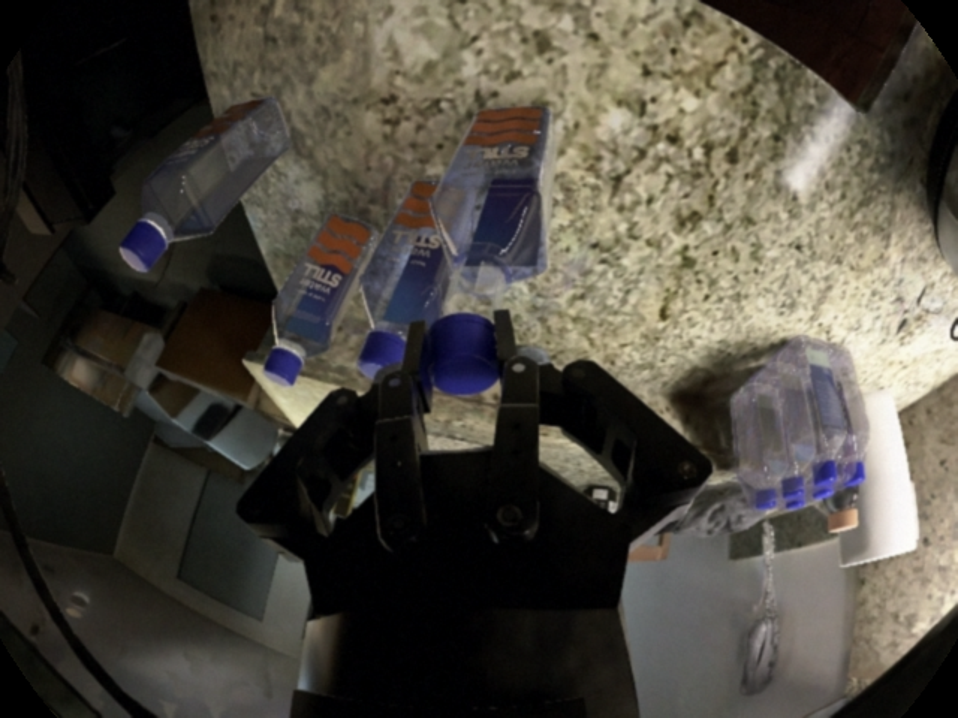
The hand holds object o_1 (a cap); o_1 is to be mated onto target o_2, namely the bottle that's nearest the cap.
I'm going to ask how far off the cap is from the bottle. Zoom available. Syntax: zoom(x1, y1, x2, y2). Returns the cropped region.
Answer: zoom(380, 230, 540, 390)
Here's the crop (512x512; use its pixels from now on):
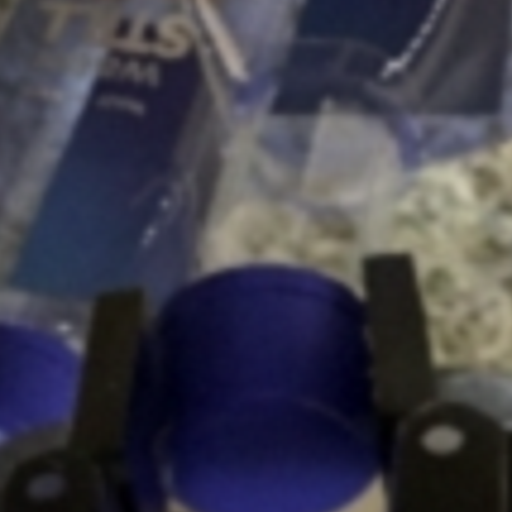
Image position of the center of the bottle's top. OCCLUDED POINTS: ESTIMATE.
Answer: (291, 253)
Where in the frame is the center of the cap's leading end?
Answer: (262, 340)
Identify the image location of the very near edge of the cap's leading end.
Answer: (278, 264)
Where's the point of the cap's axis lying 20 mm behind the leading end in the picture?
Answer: (268, 460)
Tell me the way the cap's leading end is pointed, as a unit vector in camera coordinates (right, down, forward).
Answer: [-0.06, -0.81, 0.58]
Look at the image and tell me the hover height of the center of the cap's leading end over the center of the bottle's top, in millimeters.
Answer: 12.9 mm
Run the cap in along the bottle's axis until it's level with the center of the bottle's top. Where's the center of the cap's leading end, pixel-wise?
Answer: (281, 269)
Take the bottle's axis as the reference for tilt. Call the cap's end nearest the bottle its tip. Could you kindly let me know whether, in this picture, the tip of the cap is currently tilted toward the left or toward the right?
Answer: The tip is tilted toward the left.
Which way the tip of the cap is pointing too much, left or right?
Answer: It points too much to the left.
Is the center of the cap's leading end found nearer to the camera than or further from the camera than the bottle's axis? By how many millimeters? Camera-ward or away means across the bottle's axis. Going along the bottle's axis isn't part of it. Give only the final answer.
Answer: further, 4.4 mm
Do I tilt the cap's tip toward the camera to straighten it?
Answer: Yes.
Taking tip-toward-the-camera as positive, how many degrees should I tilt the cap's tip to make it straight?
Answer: 7 degrees
